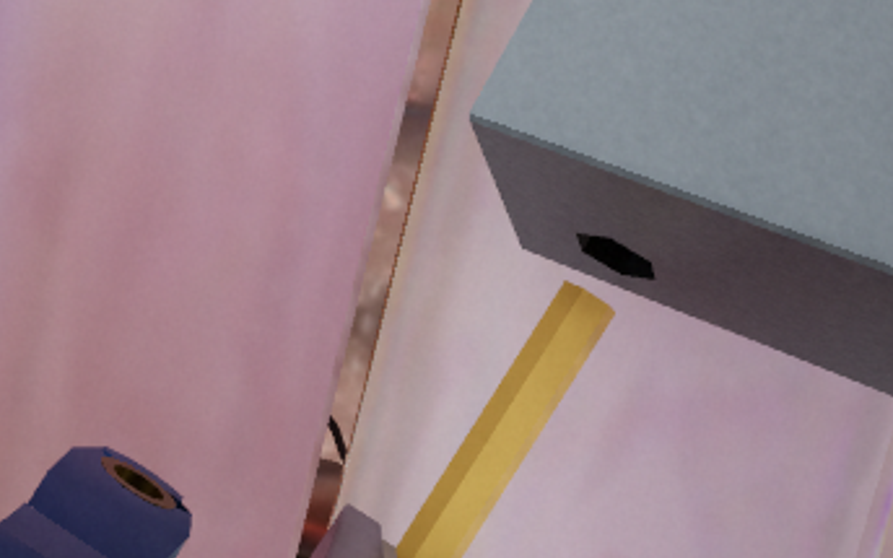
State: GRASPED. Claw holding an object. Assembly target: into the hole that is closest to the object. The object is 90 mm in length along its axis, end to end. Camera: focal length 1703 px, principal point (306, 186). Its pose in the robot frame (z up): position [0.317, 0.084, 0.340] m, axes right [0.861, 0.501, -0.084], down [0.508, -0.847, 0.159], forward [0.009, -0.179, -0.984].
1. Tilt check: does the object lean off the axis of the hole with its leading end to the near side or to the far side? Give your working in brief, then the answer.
If it were straight, the object would be seen about 73° from end-on
It's seen about 83° from end-on
Its back end leans 83 - 73 = 10° to the far side, so its leading end points to the near side
Answer: near side
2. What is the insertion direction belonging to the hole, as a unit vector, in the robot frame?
[0.00, 0.90, -0.45]
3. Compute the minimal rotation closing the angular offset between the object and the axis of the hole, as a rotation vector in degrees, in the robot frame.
[-11, 1, 2]
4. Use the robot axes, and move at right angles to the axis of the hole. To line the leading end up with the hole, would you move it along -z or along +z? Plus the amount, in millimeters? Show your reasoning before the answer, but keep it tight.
Move right ≈ 0.4 mm, along [0.98, 0.09, 0.17]
Move to the far side ≈ 2.7 mm, along [0.19, -0.44, -0.88]
z: 0.4 × 0.17 + 2.7 × -0.88 = -2.3 mm
Answer: 2.3 mm -z
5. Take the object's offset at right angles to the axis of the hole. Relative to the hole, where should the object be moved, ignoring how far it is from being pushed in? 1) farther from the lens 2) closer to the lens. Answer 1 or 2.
1
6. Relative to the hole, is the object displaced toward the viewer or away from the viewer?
Toward the viewer
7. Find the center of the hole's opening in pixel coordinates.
(615, 256)
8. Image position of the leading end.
(590, 296)
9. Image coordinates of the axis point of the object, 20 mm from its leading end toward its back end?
(488, 457)
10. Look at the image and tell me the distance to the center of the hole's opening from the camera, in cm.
18.6 cm
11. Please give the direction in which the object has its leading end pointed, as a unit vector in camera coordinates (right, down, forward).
[0.54, -0.84, 0.08]
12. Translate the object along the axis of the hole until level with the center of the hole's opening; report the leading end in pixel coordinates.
(616, 247)
